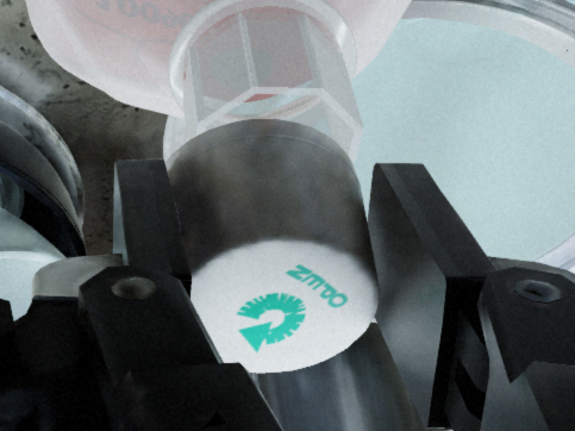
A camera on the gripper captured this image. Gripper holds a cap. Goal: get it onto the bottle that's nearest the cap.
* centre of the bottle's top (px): (275, 152)
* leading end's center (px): (253, 197)
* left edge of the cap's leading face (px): (149, 214)
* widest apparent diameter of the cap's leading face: 209 px
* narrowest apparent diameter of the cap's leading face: 150 px
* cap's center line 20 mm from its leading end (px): (268, 293)
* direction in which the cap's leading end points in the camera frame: [0.00, -0.64, 0.77]
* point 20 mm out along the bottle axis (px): (293, 243)
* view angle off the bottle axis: 42°
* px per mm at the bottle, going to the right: 6.4
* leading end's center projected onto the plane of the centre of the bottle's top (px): (249, 173)
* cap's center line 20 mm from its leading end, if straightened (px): (268, 293)

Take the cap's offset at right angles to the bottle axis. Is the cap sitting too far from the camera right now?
Yes
